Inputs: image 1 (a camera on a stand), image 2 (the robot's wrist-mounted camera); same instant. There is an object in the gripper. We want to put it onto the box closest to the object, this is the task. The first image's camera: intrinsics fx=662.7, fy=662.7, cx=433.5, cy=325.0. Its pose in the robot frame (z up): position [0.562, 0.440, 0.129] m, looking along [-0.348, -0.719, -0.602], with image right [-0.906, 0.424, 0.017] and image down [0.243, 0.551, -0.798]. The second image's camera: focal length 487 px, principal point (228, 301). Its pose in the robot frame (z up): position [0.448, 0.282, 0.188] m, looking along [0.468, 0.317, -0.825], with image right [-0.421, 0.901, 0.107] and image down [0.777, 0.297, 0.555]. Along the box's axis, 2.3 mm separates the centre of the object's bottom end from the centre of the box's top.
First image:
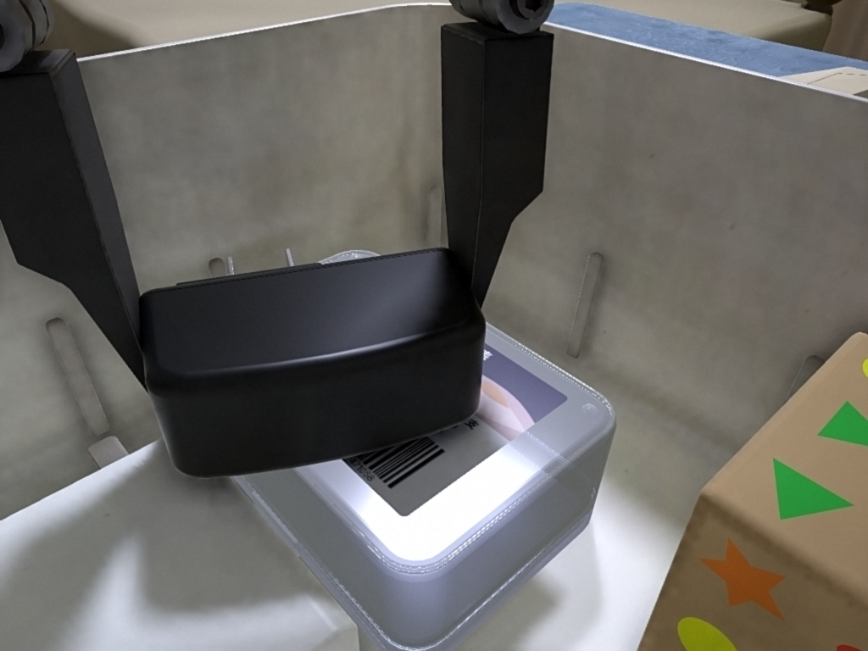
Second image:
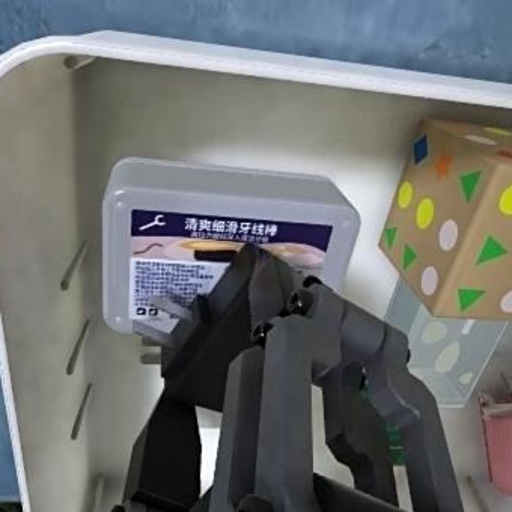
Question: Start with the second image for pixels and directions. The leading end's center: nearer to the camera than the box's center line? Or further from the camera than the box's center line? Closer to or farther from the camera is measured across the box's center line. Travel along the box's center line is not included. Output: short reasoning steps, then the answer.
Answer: The second image: leading end at (237, 316), box at (229, 274)
The first image: leading end at (327, 404), box at (379, 363)
Let g be the gap along the axis, d the offset away from the second image's camera, and s the offset to the right in the second image
s ≈ -0.3 mm
In the second image it looks 16.5 mm out along the axis: 0.52 g + 0.85 d = 16.5
In the first image it looks -7.6 mm out along the axis: 0.76 g - 0.53 d - 0.37 s = -7.6
Solving: g = 2.4 mm, d = 18.0 mm
Final answer: Further

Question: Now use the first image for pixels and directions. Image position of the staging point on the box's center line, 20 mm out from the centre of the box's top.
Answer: (375, 287)

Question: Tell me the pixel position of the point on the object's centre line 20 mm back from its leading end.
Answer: (318, 324)

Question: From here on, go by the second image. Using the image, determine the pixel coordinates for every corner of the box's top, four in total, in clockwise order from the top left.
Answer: (101, 185), (367, 209), (326, 343), (103, 334)

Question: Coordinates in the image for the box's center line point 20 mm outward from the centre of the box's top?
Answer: (235, 305)

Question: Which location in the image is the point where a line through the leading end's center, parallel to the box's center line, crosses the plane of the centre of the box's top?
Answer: (236, 313)

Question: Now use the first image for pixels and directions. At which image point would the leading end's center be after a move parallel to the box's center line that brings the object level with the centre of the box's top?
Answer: (327, 413)

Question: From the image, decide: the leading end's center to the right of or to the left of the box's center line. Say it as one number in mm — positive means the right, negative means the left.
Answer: -11.3

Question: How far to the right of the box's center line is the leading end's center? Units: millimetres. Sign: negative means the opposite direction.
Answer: -11.3
